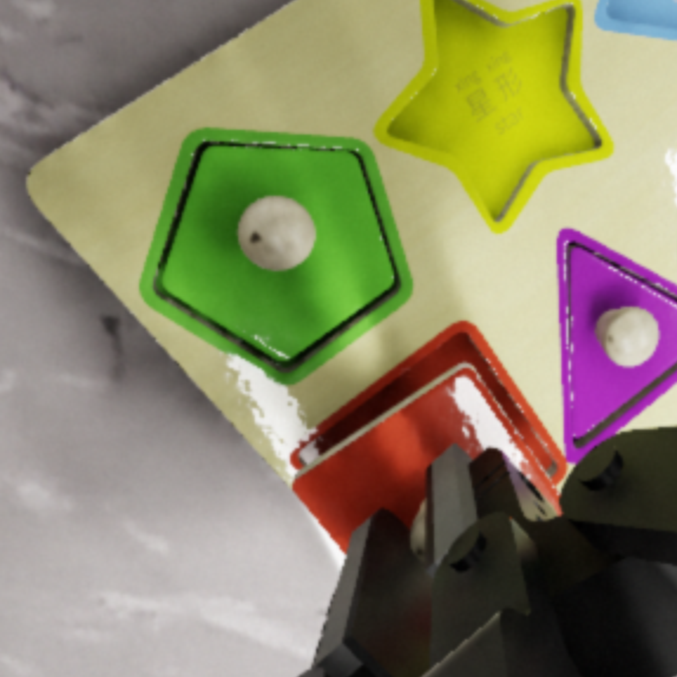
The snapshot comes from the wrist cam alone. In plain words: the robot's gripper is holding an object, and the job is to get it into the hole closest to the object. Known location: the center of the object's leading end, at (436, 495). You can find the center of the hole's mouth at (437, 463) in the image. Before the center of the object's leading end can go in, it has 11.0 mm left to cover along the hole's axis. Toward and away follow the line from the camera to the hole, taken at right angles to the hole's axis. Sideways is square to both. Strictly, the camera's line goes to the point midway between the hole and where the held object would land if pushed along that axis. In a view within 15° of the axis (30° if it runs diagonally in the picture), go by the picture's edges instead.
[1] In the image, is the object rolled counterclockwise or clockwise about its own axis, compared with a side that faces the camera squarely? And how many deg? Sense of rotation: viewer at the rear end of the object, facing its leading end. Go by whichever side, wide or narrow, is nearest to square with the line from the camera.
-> counterclockwise, 25°

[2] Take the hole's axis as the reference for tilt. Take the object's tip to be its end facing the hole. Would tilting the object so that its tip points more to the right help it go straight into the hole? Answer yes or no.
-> no

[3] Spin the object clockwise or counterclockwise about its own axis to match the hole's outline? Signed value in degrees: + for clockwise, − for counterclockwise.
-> 0
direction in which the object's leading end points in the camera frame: [-0.11, -0.19, 0.98]
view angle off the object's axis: 31°
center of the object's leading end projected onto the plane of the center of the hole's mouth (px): (423, 469)
